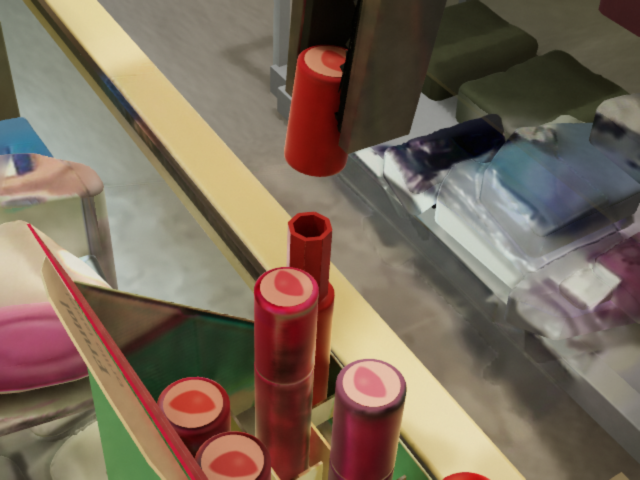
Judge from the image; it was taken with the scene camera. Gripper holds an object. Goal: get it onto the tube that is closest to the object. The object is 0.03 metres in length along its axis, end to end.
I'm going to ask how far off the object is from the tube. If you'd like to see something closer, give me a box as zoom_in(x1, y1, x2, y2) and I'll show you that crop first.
zoom_in(140, 0, 460, 320)
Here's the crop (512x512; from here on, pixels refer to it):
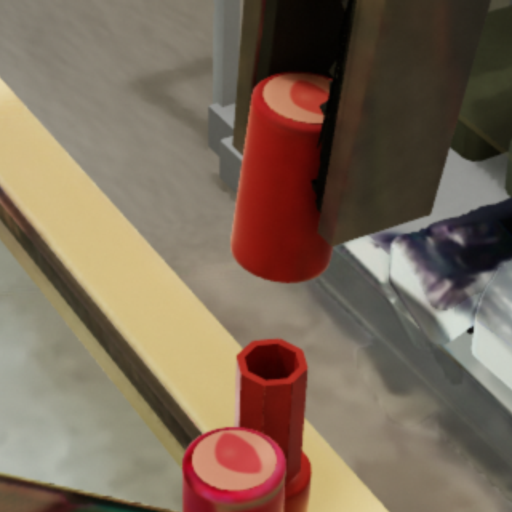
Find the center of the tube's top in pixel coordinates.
[272, 361]
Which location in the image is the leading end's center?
[280, 252]
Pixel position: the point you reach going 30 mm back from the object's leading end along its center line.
[307, 98]
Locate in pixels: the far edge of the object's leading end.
[281, 221]
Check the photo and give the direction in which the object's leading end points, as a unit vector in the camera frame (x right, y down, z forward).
[-0.14, 0.73, 0.67]
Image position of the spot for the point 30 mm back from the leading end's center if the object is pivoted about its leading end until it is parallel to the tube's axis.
[287, 97]
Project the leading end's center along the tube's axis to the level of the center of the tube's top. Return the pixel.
[275, 363]
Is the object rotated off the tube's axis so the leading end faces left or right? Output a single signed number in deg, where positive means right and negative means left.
-5.8
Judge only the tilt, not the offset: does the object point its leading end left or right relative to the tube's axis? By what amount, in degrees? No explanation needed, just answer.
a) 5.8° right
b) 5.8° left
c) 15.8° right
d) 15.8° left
b
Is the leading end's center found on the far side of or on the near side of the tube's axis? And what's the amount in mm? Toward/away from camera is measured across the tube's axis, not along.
Near side, 0.4 mm
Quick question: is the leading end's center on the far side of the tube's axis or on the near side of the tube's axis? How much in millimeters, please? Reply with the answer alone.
Near side, 0.4 mm
